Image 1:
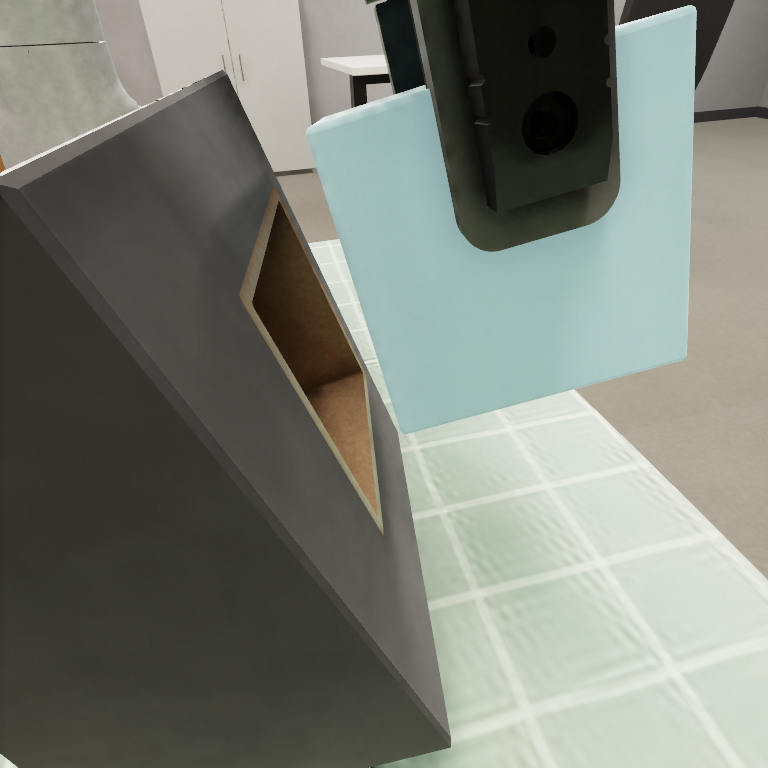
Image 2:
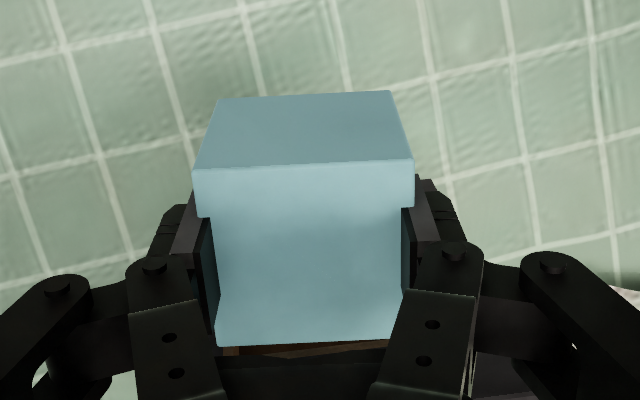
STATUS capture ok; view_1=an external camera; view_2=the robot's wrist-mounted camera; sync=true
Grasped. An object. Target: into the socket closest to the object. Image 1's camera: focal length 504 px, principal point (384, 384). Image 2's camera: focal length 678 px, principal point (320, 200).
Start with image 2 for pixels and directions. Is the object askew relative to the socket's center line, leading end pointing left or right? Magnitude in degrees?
Right, 1°
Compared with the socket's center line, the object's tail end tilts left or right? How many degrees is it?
Left, 1°
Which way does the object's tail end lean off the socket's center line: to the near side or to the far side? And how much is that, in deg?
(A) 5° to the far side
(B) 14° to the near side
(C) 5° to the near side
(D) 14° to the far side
A
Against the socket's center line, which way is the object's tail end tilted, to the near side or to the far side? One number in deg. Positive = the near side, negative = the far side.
-5
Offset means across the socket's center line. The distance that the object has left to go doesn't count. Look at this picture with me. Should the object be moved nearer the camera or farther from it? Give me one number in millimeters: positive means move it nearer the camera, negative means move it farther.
-15.6 mm
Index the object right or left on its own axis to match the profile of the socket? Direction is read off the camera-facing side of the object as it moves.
Right
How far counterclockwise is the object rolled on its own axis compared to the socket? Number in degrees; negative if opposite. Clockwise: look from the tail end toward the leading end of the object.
-7
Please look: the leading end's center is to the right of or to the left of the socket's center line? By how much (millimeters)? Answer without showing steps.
Right, 0.5 mm
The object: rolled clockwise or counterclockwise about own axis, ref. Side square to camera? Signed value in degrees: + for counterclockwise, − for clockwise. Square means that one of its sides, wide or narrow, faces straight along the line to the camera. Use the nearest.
-2
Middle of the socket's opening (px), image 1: (325, 349)
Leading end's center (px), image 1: (357, 262)
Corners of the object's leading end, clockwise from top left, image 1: (303, 128), (320, 118), (383, 326), (402, 437)
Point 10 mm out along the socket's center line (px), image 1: (368, 334)
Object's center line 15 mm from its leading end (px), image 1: (430, 240)
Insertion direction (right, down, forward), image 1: [-0.93, 0.33, 0.13]
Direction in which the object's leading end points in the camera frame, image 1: [-0.96, 0.27, 0.07]
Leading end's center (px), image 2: (313, 287)
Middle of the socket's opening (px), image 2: (312, 289)
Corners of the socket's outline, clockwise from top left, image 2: (228, 250), (375, 234), (412, 336), (233, 358)
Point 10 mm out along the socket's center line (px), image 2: (311, 264)
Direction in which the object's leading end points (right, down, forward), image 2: [0.05, 0.89, 0.46]
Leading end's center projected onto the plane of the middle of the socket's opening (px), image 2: (315, 322)
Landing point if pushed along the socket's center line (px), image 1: (294, 286)
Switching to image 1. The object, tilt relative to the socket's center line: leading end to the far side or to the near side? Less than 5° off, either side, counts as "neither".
neither
